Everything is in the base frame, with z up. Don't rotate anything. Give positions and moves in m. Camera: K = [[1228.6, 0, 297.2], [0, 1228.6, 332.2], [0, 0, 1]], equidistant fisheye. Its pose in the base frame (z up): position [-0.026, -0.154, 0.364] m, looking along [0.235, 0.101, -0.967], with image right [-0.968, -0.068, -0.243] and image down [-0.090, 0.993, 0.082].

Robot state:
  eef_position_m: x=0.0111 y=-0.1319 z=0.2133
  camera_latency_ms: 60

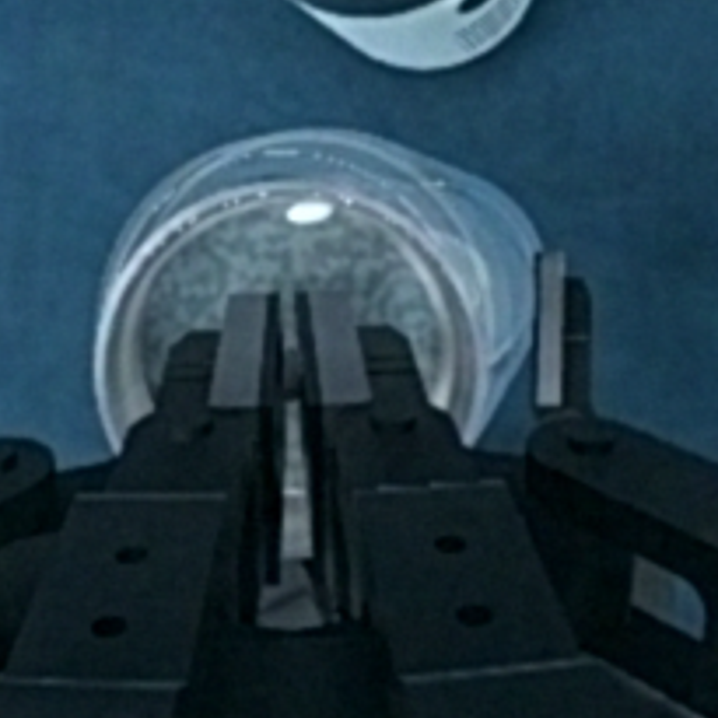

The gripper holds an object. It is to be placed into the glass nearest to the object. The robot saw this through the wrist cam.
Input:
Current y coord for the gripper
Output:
-0.1319
